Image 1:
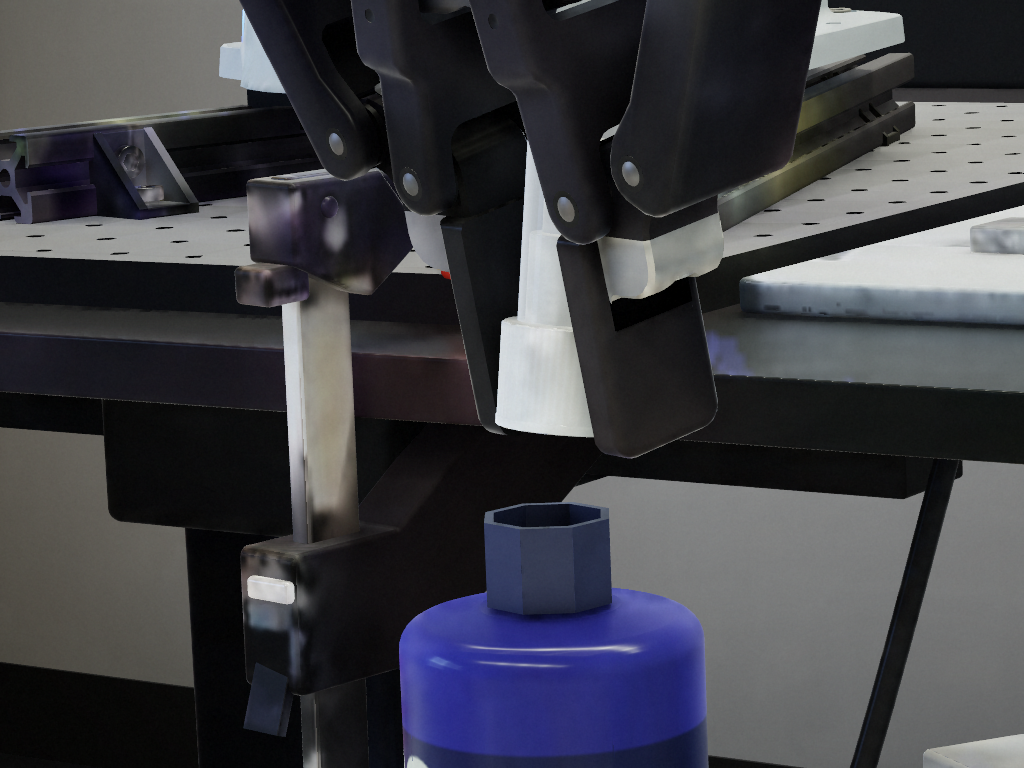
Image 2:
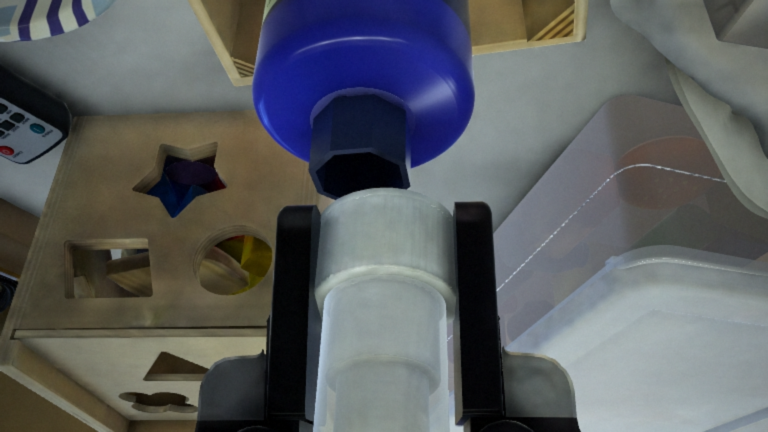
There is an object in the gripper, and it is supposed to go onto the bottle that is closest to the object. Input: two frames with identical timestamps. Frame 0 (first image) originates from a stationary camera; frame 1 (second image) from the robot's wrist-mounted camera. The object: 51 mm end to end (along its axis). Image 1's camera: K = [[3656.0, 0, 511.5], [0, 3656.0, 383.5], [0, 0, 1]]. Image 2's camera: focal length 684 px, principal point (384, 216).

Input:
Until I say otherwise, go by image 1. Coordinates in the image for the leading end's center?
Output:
(579, 427)
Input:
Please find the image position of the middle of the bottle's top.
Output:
(547, 515)
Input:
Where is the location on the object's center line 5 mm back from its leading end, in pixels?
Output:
(581, 397)
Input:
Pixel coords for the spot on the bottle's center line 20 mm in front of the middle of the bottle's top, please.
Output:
(543, 396)
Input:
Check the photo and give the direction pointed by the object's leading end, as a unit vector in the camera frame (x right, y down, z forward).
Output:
[-0.05, 0.99, 0.10]
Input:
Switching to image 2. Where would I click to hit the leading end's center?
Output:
(387, 232)
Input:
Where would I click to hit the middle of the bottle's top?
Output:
(360, 178)
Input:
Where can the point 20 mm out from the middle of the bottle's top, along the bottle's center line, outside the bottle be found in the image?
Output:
(356, 261)
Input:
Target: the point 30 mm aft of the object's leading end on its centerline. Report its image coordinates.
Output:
(383, 373)
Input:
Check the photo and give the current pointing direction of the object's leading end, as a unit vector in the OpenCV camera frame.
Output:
[0.02, -0.78, 0.62]
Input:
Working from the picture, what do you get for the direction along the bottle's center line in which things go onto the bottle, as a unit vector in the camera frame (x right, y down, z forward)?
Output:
[0.02, -0.84, 0.53]
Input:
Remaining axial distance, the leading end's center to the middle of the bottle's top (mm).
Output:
15.2 mm
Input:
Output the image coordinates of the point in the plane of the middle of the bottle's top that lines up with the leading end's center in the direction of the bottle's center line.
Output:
(388, 170)
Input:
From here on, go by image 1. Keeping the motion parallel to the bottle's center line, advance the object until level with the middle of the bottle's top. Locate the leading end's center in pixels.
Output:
(582, 517)
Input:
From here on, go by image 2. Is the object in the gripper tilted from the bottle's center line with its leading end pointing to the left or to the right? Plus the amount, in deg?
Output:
Right, 1°
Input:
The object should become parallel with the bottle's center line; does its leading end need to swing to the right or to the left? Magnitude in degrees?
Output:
Left, 1°
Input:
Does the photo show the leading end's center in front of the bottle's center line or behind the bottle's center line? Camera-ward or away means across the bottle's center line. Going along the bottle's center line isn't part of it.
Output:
In front
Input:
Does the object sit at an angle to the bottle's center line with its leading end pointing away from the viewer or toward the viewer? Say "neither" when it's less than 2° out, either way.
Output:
Away
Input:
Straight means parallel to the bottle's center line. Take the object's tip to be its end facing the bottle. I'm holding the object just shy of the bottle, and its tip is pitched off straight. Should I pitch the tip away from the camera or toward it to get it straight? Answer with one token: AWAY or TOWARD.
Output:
TOWARD
